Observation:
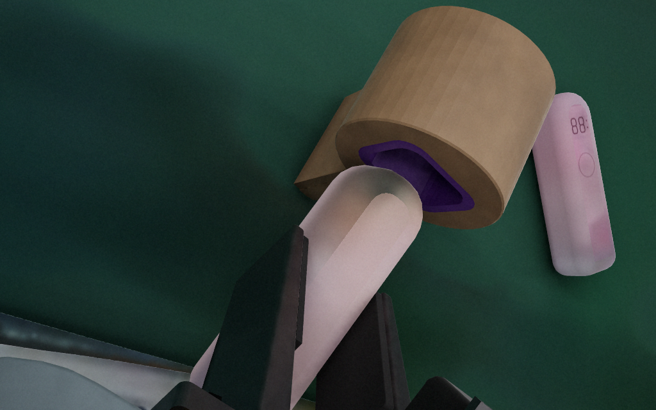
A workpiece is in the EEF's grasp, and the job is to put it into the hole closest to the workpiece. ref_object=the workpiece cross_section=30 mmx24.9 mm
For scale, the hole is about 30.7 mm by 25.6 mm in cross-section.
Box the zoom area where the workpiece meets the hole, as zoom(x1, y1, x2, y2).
zoom(240, 60, 540, 360)
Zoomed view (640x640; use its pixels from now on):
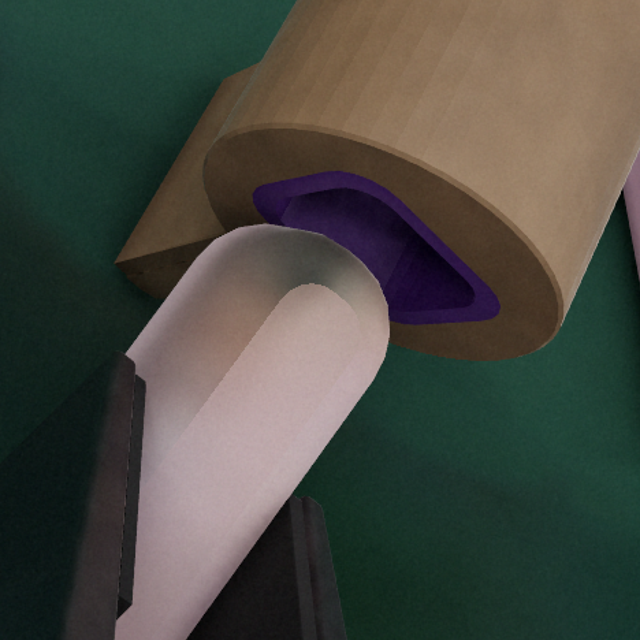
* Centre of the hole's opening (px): (374, 253)
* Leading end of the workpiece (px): (334, 249)
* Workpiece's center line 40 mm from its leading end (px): (182, 456)
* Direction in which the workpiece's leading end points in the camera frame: [0.59, -0.80, 0.11]
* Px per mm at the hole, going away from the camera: 2.9
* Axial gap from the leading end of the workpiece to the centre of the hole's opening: 3 mm
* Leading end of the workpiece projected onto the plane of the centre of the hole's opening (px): (341, 234)
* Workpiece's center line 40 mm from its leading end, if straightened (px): (218, 467)

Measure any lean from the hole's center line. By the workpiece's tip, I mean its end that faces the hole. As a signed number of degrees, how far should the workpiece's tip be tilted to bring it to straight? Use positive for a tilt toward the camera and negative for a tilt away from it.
-14°

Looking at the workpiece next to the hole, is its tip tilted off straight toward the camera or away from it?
Its tip is tilted off toward the camera.

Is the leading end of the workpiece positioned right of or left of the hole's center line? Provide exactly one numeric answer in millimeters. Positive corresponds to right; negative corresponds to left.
-6

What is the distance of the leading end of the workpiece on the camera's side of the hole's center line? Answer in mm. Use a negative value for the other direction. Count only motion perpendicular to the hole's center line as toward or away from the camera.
+1

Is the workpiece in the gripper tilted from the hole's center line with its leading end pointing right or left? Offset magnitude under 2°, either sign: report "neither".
Right

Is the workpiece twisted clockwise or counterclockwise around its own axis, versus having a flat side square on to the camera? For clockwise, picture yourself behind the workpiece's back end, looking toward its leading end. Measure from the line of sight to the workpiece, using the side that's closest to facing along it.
Clockwise

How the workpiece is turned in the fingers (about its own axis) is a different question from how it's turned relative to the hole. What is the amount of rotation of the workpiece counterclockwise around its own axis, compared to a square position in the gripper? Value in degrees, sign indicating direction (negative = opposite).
-2

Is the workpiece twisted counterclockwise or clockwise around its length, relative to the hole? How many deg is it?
Counterclockwise, 6°
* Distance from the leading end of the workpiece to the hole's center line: 6 mm
